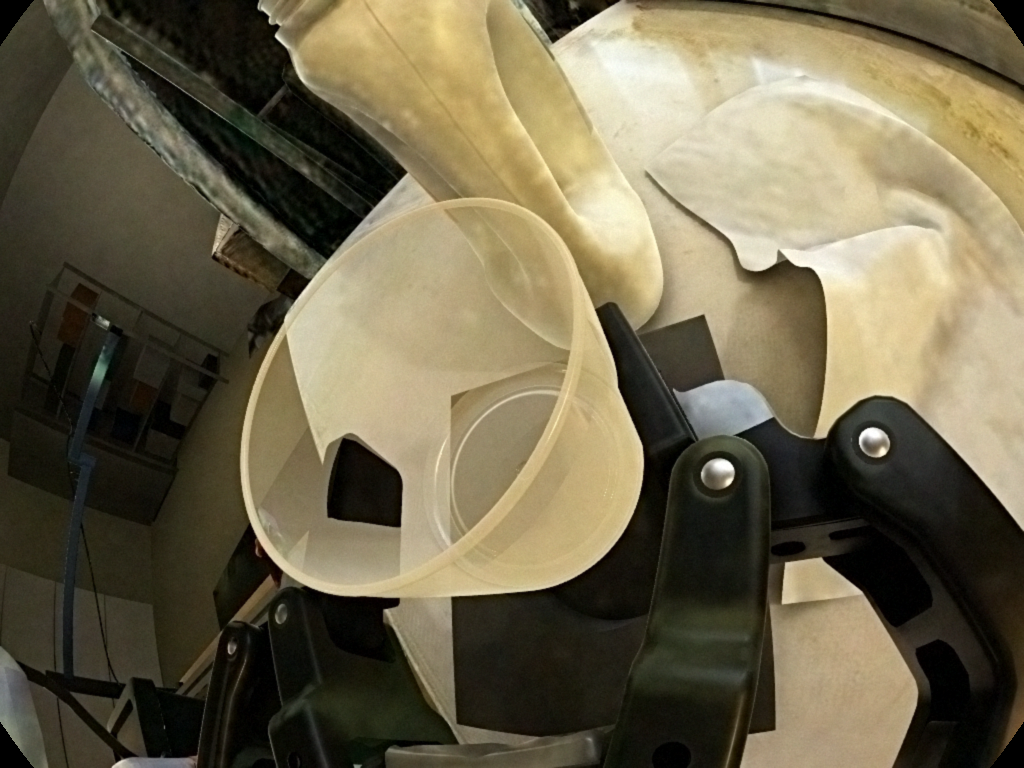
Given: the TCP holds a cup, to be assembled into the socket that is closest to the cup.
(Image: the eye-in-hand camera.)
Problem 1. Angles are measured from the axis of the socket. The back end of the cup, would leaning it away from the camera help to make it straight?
Yes
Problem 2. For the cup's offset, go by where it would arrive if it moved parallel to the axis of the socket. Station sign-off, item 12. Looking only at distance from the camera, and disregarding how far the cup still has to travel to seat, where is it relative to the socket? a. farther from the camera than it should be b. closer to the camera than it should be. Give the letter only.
a
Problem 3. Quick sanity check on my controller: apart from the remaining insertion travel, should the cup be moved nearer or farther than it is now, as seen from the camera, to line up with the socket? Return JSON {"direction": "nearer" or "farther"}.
{"direction": "nearer"}
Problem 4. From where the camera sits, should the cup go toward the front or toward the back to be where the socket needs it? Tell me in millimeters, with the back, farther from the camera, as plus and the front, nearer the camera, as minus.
-11 mm
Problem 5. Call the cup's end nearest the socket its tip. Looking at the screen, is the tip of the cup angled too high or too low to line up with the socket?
Too low
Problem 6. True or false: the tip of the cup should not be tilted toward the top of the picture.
False
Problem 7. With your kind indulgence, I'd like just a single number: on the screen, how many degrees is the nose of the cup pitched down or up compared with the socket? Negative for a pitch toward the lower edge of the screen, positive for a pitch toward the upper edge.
-4°
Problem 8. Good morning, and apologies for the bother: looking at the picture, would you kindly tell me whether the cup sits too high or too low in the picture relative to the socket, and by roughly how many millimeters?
Too high, by 6 mm
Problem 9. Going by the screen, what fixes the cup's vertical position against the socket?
Bring it lower
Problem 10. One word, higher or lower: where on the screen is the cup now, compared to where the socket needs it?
higher
